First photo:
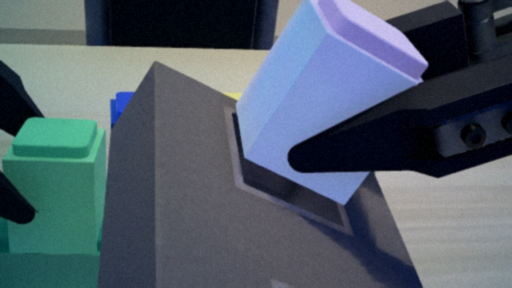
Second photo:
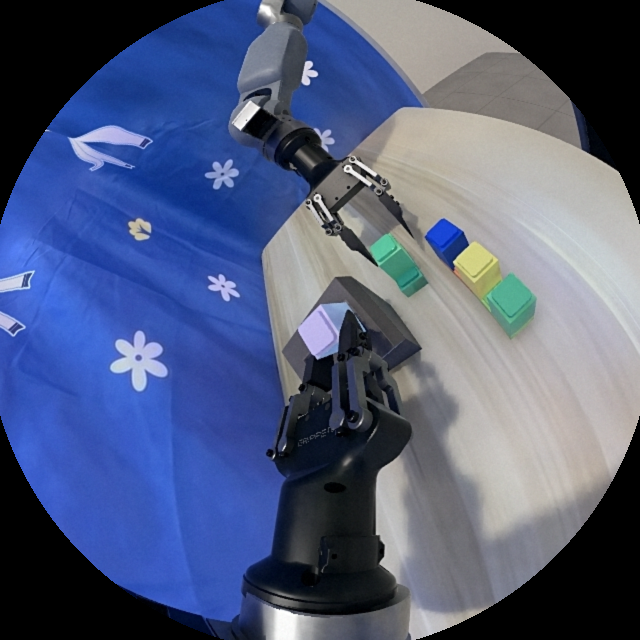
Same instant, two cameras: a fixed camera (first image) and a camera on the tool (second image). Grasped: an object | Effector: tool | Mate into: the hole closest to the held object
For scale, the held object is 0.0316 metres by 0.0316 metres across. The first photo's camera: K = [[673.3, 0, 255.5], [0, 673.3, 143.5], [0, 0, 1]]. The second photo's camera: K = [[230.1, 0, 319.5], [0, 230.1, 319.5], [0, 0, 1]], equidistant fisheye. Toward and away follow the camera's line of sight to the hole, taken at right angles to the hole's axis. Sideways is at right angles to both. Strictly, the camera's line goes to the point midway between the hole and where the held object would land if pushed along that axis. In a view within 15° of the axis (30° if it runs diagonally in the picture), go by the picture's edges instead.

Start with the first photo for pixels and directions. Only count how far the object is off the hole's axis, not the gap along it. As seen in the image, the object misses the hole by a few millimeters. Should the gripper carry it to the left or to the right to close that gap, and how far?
To the right, 2 mm
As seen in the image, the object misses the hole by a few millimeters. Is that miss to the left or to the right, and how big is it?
To the left, 2 mm
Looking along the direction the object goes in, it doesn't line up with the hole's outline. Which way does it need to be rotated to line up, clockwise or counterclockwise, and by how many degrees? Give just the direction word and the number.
counterclockwise 5.1
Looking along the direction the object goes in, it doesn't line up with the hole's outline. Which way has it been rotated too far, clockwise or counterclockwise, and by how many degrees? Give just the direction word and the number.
clockwise 5.1
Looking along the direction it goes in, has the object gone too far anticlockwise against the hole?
No
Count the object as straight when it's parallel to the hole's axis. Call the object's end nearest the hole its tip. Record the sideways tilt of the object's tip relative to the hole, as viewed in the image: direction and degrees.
Right, 3.6°
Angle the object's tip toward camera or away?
away
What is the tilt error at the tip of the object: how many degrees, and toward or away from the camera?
3.8° toward the camera
